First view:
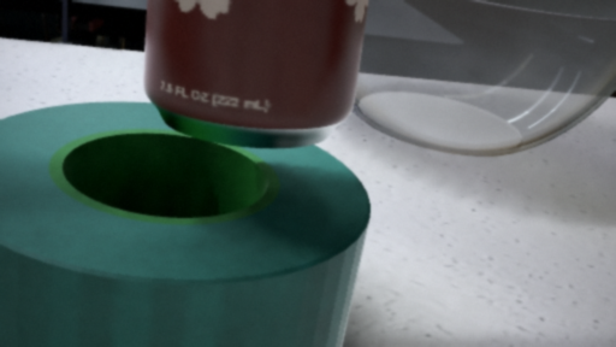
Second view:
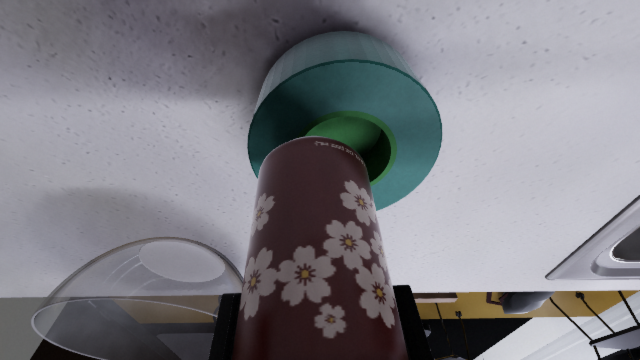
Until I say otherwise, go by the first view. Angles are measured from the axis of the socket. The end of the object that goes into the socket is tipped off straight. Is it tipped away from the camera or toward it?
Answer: toward
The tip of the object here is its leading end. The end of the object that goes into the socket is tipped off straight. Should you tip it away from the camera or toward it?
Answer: away
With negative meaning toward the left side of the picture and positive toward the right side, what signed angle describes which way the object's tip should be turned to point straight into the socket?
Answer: -2°
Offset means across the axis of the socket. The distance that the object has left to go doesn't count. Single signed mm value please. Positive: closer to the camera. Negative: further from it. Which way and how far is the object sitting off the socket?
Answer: 4.5
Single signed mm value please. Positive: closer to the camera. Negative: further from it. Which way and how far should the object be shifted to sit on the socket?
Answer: -4.5
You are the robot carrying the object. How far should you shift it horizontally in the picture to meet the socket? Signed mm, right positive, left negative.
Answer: -20.4 mm
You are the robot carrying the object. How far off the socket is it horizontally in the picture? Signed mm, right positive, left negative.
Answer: +20.4 mm
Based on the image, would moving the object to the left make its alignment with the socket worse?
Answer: No
